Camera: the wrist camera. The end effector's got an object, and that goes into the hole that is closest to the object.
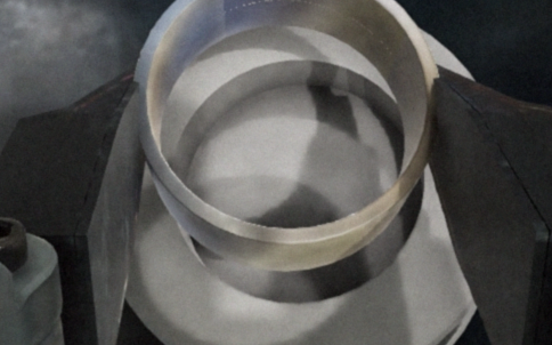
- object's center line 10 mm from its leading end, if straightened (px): (273, 112)
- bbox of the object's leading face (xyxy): [146, 15, 417, 272]
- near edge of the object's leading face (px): (323, 266)
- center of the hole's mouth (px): (294, 174)
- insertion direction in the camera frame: [0.19, 0.42, 0.89]
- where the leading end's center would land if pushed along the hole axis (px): (293, 171)
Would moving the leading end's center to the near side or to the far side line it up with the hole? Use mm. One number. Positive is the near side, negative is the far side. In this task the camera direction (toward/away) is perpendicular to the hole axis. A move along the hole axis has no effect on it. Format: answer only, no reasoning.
0
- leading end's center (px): (281, 135)
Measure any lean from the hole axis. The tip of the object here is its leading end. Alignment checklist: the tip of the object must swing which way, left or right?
right
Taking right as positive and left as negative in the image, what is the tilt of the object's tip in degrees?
-8°
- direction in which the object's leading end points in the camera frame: [0.04, 0.39, 0.92]
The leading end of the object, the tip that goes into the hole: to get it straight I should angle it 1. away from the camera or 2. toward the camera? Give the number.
2
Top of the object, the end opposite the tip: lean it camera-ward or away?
Away
